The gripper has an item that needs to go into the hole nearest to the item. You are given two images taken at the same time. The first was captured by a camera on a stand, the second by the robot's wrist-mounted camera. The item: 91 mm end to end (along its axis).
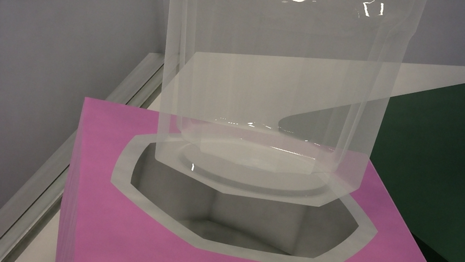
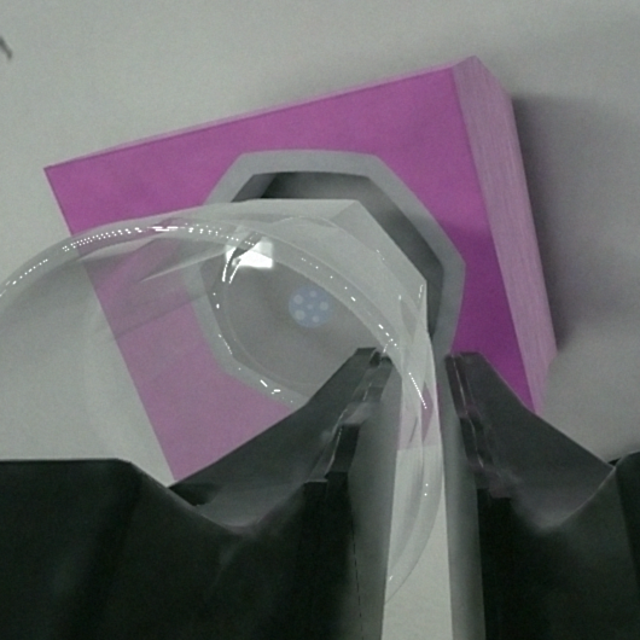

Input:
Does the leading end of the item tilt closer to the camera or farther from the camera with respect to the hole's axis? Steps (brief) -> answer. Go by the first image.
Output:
Leading end at [254, 168]
50 mm back along its center line: [287, 13]
If it were straight, that would be at [300, 20]
The difference has a component of 5.2 px farther from the camera
At about 0.83 px/mm, that's 5.2 / 0.83 = 6.3 mm
Its back end leans asin(6.3 / 50) = 7° that way, so its leading end points closer to the camera
Answer: closer
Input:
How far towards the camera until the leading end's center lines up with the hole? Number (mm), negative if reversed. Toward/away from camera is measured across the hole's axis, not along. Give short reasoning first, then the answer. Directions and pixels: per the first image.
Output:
The first image: leading end at [254, 168], hole at [244, 192]
The second image: leading end at [311, 305], hole at [320, 290]
Let g be the gap along the axis, d the offset away from the first image's camera, and s the offset to the right in the first image
s ≈ 0.9 mm
In the first image it looks 8.2 mm out along the axis: 0.91 g + 0.42 d = 8.2
In the second image it looks 4.6 mm out along the axis: 0.48 g - 0.59 d + 0.65 s = 4.6
Solving: g = 8.8 mm, d = 0.4 mm
Answer: 0.4
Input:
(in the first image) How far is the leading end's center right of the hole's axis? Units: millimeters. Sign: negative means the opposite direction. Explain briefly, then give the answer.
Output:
Leading end at [254, 168], hole at [244, 192]
Gap along the axis ≈ 8.9 mm
Pushed straight in, it lands at [247, 192]
Its miss has a component of 2.9 px right
Scale that way ≈ 3.13 px/mm
Offset = 2.9 / 3.13 = 0.9 mm
Answer: 0.9
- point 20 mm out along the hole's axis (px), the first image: [261, 136]
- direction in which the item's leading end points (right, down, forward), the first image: [-0.19, 0.95, 0.25]
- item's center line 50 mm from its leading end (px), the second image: [261, 373]
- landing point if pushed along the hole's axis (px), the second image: [321, 293]
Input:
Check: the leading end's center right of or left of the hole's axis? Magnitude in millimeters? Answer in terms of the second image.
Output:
right, 0.4 mm
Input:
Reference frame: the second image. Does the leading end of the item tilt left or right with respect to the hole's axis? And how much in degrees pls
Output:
left, 7°
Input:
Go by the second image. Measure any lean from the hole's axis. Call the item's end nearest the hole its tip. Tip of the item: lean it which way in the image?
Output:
Right
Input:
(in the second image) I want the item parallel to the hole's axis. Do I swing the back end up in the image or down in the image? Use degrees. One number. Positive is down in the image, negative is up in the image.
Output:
5
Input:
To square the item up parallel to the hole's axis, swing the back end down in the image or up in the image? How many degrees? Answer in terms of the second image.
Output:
down, 5°
